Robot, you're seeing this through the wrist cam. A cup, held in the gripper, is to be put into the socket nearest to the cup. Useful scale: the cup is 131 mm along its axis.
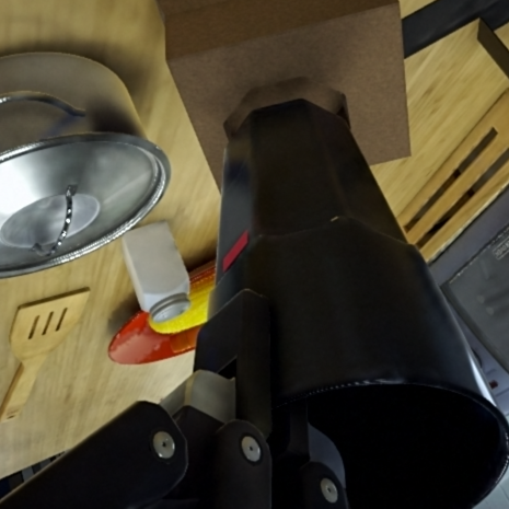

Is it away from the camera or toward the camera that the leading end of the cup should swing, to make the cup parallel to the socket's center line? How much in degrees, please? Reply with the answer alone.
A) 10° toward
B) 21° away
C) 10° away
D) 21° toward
A
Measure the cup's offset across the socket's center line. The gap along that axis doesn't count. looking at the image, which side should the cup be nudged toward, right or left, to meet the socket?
right
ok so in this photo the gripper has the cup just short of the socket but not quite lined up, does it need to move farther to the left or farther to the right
farther to the right
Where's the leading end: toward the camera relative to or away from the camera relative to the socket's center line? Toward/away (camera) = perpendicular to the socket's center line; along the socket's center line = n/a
toward
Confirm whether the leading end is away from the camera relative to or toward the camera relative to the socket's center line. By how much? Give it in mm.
14.2 mm toward
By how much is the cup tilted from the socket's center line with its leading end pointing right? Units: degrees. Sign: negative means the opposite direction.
0
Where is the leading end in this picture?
[289, 151]
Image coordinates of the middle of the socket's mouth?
[288, 127]
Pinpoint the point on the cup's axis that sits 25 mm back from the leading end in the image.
[297, 190]
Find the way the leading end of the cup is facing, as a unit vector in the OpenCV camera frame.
[-0.09, -0.51, 0.85]
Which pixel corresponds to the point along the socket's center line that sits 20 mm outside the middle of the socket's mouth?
[295, 158]
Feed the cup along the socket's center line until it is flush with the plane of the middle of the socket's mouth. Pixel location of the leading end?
[279, 106]
